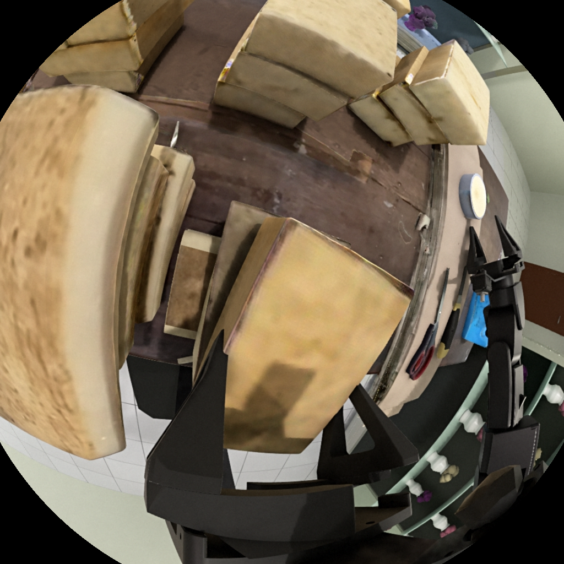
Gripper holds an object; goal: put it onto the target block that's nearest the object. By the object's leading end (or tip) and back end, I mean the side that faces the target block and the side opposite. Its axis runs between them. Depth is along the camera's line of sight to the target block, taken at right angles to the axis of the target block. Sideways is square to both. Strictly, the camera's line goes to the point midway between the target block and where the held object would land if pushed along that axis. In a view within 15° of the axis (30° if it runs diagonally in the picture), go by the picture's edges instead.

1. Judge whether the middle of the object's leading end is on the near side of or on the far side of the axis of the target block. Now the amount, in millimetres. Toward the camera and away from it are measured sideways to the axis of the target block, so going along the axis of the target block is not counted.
far side, 7.4 mm
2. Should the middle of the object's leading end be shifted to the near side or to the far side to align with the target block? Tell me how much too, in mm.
near side, 7.4 mm
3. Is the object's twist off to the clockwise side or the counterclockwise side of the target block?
clockwise
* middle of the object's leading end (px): (277, 335)
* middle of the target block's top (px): (267, 320)
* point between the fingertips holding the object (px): (287, 355)
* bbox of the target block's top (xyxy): [187, 199, 352, 398]
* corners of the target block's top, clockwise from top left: (232, 199), (352, 243), (292, 398), (187, 389)
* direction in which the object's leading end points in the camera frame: [-0.25, -0.28, 0.93]
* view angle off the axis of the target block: 29°
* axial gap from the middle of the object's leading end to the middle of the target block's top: 12.5 mm
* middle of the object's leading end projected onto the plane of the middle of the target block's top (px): (272, 328)
